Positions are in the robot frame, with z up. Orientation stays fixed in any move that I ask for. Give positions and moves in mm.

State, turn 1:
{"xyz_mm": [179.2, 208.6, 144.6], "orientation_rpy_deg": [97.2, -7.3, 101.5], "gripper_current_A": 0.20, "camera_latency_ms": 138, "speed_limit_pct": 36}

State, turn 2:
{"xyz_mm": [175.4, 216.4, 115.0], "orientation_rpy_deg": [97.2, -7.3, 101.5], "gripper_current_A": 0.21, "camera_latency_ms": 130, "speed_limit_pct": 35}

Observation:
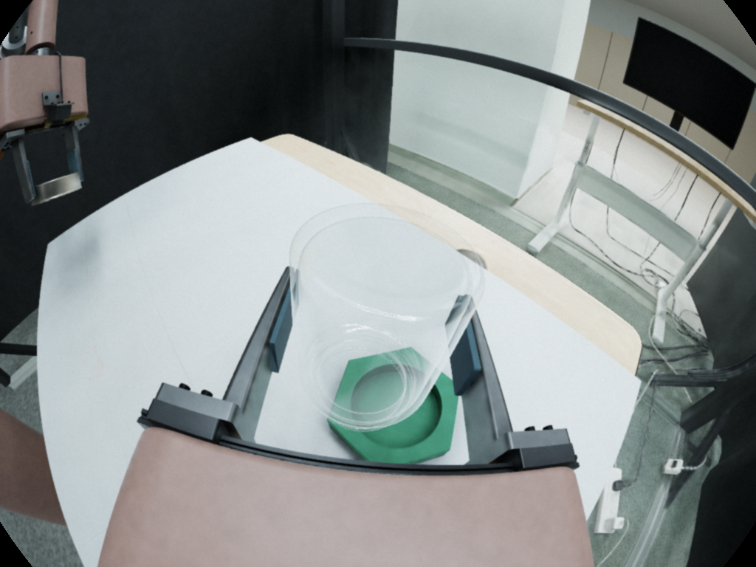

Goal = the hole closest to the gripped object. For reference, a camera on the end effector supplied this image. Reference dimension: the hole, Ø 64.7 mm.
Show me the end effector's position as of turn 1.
[179.2, 208.6, 144.6]
